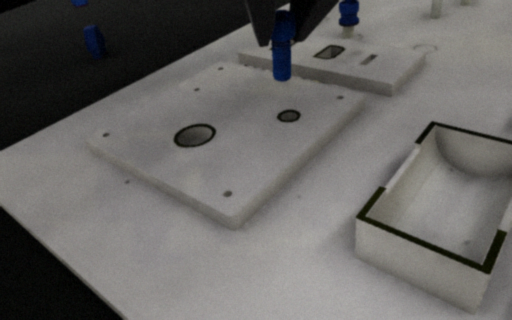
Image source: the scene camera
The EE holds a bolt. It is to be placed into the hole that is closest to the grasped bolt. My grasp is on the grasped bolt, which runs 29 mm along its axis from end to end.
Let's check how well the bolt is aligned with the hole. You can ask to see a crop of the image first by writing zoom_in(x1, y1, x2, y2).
zoom_in(160, 0, 350, 190)
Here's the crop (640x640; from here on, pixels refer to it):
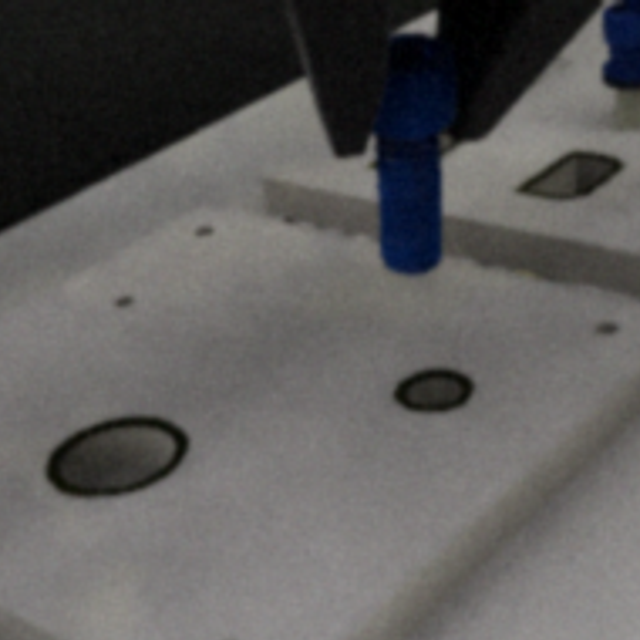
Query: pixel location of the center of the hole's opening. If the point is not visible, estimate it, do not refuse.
(434, 390)
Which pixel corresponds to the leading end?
(411, 259)
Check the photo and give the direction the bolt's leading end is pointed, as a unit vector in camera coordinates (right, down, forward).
[0.08, 0.73, 0.68]
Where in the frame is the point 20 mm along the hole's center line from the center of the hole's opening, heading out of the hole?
(424, 271)
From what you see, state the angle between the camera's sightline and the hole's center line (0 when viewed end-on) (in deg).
59.2
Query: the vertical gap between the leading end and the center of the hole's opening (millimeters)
26.5
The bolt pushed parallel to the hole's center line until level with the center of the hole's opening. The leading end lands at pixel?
(425, 423)
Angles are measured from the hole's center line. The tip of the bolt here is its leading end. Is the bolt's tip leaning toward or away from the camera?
It's leaning away from the camera.
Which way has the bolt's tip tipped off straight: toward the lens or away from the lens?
Away from the lens, by 5.7°.
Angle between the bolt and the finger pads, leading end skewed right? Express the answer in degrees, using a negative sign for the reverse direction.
3.7
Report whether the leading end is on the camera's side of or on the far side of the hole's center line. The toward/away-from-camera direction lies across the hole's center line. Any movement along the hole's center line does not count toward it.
camera's side
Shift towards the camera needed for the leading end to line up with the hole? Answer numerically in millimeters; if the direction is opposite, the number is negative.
-9.2
